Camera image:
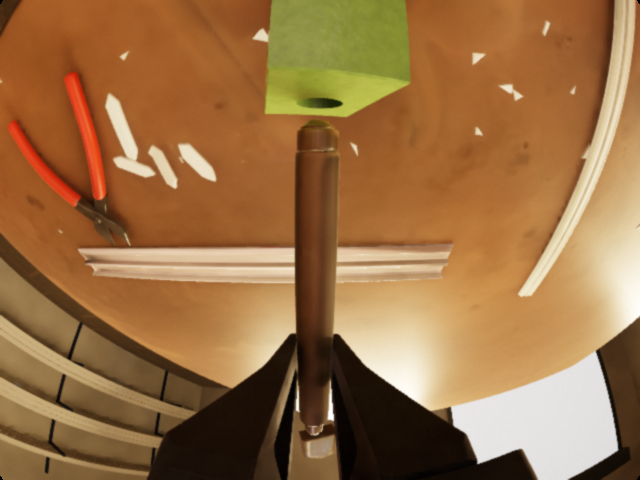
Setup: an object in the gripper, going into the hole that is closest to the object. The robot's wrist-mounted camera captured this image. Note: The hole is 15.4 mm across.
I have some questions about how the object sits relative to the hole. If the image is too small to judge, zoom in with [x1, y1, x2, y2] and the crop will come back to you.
[220, 60, 430, 270]
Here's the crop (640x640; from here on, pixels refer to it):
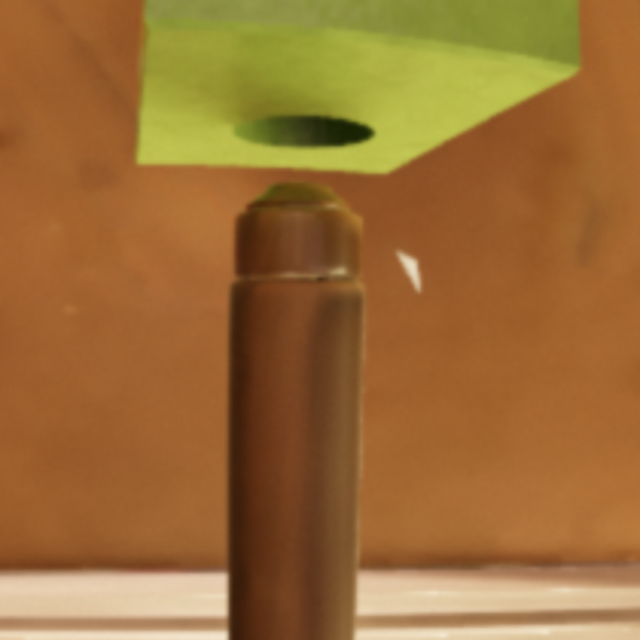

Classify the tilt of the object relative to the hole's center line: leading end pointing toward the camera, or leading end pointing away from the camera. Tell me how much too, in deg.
1.3 degrees toward
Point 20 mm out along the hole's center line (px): (300, 310)

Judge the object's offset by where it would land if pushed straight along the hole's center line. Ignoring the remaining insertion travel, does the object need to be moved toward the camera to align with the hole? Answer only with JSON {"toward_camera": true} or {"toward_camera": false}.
{"toward_camera": false}

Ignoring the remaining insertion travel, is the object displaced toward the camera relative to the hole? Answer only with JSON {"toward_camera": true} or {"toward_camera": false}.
{"toward_camera": true}
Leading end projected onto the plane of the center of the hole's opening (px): (300, 122)
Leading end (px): (299, 186)

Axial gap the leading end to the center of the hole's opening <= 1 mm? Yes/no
No
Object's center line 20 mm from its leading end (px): (295, 375)
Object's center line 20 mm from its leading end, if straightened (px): (296, 375)
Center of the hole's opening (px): (303, 133)
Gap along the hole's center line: 0.7 cm
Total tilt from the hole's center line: 1.3 degrees
